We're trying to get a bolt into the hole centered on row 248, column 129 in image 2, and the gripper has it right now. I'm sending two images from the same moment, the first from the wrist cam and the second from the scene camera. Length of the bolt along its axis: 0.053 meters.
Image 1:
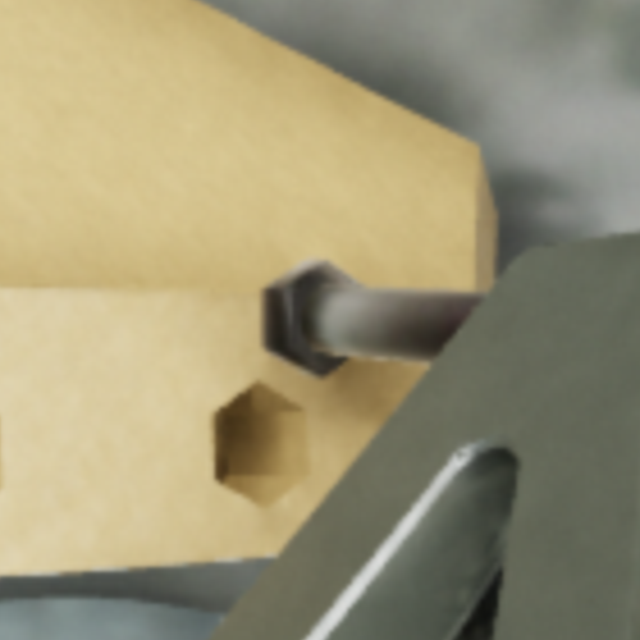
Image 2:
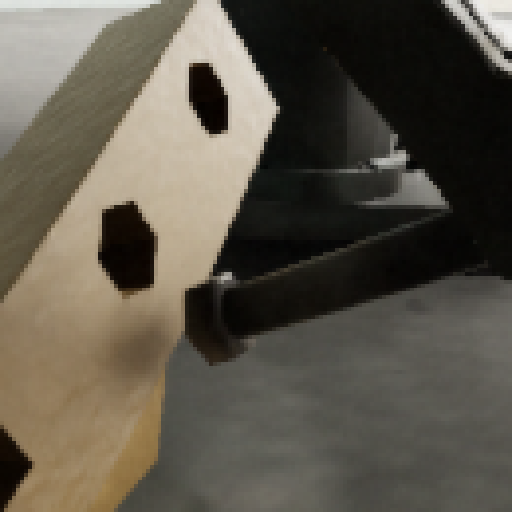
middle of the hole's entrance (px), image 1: [261, 445]
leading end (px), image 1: [300, 316]
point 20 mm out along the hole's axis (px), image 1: [424, 437]
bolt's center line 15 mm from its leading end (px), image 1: [412, 325]
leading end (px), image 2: [203, 323]
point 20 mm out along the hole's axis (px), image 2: [305, 214]
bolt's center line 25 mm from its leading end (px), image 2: [425, 252]
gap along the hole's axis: 4.4 mm
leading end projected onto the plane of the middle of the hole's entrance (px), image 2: [168, 326]
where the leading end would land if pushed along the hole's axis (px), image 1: [267, 321]
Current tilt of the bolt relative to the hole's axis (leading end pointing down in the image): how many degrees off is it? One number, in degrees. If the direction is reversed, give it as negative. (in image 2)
8
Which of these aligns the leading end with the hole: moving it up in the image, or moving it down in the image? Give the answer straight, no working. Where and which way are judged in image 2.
up
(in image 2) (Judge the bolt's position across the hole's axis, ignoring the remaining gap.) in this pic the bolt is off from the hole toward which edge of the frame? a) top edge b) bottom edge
b
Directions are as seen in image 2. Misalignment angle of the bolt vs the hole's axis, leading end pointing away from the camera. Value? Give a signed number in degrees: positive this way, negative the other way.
1
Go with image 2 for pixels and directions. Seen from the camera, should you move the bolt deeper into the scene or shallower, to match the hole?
Shallower
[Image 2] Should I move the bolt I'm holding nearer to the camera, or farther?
I should move it nearer.
